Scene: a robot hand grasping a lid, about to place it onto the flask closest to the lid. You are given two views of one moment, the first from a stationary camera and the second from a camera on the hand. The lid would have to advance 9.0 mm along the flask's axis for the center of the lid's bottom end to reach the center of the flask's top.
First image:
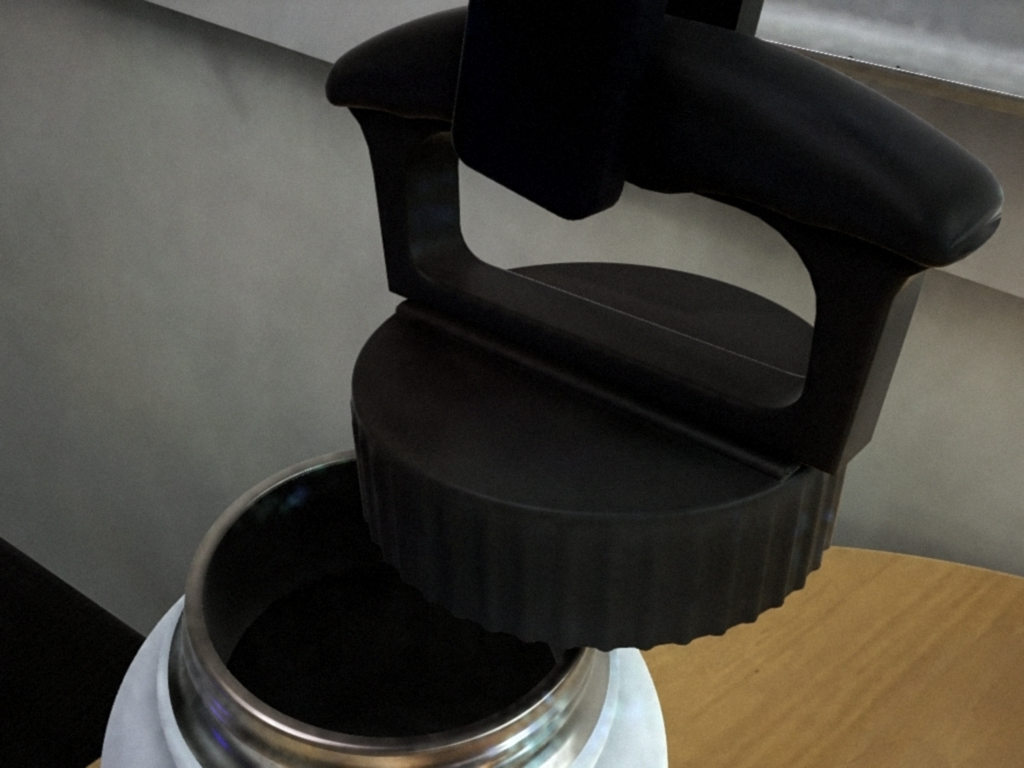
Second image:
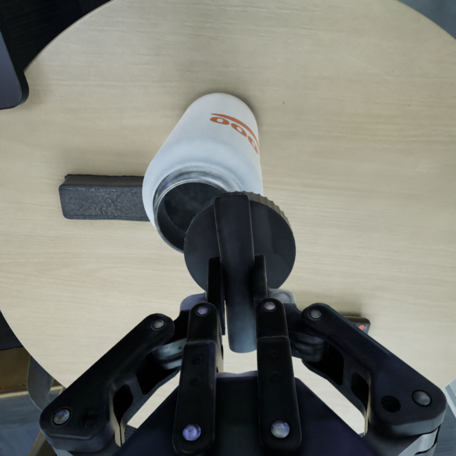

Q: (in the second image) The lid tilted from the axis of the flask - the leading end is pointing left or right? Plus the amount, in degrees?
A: right, 1°
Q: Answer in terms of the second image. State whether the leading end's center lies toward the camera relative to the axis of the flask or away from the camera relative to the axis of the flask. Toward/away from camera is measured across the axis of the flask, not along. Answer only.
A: away
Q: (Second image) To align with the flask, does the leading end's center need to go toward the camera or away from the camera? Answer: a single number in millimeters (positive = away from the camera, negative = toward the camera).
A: -7
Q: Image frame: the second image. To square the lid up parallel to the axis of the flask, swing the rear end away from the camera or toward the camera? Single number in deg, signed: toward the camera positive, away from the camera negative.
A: -8
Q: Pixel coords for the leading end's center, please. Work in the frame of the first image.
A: [595, 483]
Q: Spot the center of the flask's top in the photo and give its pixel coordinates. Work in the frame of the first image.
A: [394, 573]
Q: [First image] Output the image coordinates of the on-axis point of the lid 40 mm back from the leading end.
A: [605, 230]
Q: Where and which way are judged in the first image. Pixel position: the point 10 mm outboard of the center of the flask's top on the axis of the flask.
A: [395, 522]
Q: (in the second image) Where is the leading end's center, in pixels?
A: [239, 241]
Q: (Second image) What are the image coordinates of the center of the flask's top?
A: [196, 219]
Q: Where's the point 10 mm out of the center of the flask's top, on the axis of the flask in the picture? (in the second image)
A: [195, 226]
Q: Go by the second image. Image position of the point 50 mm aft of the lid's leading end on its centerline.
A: [238, 276]
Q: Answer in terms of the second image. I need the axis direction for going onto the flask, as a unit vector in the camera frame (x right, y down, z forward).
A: [0.04, -0.47, 0.88]
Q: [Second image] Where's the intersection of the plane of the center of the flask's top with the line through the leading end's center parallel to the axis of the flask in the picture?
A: [240, 234]
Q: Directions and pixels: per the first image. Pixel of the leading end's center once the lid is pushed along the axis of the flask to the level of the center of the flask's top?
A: [587, 526]
